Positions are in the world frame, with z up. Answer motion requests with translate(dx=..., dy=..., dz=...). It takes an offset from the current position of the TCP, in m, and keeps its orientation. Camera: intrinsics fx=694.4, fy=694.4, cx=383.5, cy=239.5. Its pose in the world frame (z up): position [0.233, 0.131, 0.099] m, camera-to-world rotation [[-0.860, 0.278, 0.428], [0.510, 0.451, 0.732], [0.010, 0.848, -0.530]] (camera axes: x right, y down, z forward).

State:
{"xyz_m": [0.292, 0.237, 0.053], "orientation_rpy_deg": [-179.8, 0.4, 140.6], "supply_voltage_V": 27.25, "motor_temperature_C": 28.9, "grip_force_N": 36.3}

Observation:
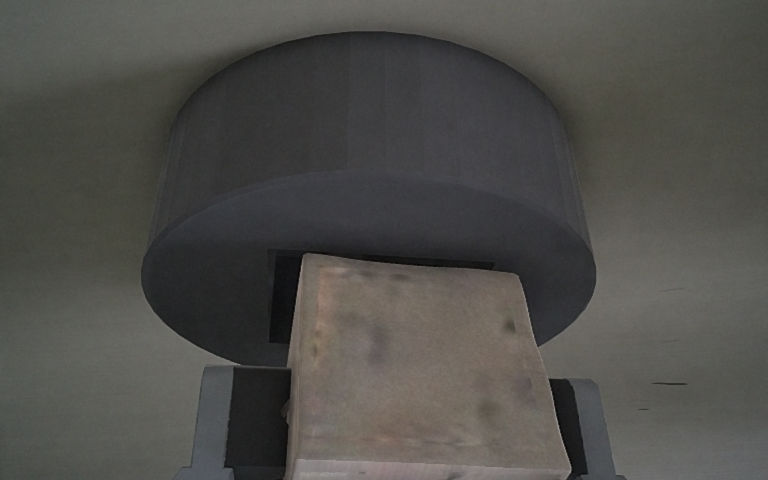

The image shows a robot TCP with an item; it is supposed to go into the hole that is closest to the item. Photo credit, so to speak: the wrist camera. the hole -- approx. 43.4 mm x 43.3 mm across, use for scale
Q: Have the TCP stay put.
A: translate(dx=0.000, dy=0.000, dz=0.000)
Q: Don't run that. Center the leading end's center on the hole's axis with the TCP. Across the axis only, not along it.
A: translate(dx=0.008, dy=0.004, dz=0.000)
